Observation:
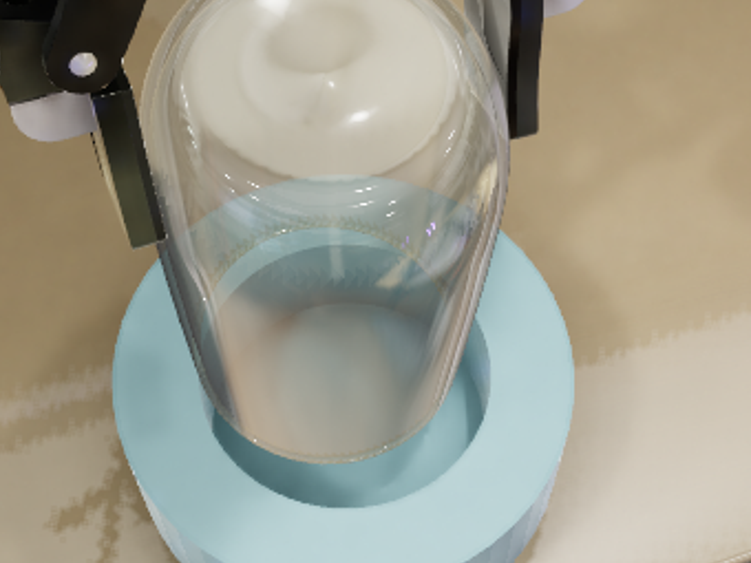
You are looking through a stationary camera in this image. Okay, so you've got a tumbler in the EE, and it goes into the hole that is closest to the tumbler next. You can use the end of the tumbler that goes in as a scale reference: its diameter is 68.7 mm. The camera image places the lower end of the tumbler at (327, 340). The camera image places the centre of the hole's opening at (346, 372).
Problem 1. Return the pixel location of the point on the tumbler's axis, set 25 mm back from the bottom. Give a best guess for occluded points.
(327, 296)
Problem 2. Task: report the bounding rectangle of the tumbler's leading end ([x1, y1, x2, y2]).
[193, 222, 458, 465]
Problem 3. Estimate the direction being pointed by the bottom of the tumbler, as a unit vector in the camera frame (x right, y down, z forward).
[-0.12, 0.30, 0.95]
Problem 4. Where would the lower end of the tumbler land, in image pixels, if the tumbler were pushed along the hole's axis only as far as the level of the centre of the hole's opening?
(328, 347)
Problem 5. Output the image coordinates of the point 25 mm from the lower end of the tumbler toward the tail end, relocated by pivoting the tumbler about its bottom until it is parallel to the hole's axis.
(323, 293)
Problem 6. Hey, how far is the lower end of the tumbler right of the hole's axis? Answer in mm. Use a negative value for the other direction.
-4.0
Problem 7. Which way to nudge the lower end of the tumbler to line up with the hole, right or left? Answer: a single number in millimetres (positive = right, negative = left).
4.0
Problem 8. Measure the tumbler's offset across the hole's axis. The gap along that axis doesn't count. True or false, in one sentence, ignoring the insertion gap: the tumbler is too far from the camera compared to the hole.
True, it is too far from the camera.
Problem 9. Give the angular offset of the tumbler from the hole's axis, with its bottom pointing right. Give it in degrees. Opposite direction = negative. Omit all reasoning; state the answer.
-2
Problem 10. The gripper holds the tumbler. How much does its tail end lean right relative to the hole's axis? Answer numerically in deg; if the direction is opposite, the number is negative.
2
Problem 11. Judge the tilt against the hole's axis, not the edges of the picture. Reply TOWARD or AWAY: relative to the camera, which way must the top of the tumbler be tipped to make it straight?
AWAY
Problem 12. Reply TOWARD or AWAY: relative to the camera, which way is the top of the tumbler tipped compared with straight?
TOWARD
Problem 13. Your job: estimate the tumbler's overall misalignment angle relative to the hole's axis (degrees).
3
